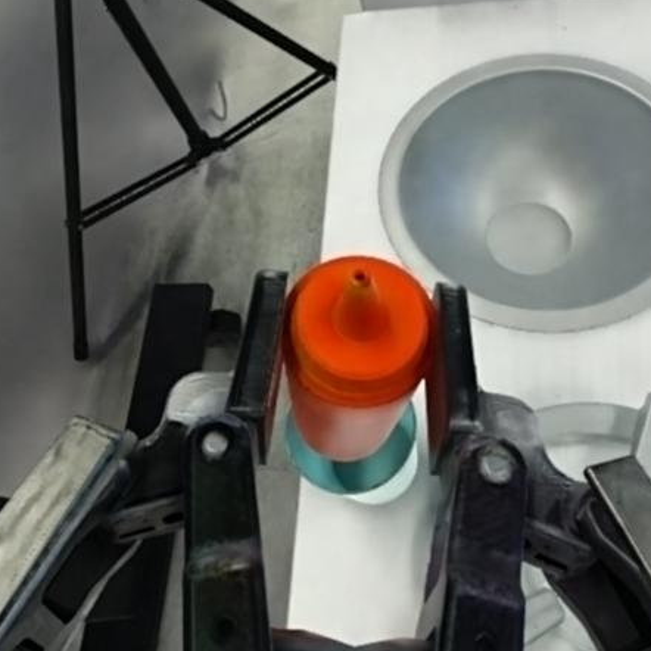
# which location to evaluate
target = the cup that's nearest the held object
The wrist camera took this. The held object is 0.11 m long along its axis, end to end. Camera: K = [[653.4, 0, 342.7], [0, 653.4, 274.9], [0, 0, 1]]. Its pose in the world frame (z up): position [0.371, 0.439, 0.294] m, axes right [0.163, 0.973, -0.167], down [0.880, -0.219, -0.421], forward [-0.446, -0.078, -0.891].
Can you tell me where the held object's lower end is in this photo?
[344, 409]
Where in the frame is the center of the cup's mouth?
[349, 424]
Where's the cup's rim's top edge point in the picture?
[348, 362]
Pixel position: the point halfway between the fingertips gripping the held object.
[358, 299]
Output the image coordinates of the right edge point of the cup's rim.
[413, 421]
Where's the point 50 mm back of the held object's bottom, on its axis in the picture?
[351, 369]
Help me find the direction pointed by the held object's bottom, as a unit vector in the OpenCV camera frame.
[-0.04, 0.40, 0.92]
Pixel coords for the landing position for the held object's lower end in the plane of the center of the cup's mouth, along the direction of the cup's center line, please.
[349, 417]
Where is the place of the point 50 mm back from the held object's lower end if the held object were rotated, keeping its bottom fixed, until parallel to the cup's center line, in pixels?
[313, 364]
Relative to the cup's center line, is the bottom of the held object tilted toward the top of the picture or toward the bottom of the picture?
Up
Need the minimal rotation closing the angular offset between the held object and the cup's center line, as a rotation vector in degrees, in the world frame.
[11, -4, 0]
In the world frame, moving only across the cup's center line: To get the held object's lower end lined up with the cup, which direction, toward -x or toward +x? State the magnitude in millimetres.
+x, 2.3 mm
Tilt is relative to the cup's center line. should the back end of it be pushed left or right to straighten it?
left
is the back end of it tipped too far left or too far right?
right
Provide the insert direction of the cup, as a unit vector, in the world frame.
[0.00, 0.00, -1.00]
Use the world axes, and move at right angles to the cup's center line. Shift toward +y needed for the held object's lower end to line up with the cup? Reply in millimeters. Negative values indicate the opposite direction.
-0.7
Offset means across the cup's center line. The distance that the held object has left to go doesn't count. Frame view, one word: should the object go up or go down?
down
